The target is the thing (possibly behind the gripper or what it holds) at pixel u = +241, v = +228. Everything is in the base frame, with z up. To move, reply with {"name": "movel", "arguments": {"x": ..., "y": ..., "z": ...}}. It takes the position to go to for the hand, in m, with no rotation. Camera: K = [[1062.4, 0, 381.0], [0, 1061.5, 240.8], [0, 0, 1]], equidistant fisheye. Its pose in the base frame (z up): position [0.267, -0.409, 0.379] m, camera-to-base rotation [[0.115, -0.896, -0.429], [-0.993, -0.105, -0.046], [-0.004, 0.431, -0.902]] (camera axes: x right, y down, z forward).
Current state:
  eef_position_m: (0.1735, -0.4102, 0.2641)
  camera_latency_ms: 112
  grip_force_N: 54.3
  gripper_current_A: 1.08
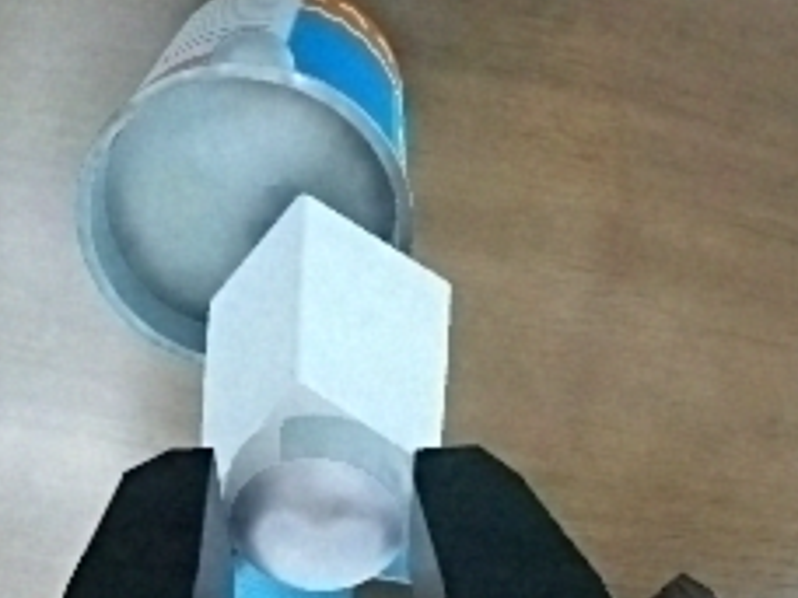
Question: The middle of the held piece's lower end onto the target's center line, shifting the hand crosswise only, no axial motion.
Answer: {"name": "movel", "arguments": {"x": 0.1856, "y": -0.3915, "z": 0.2641}}
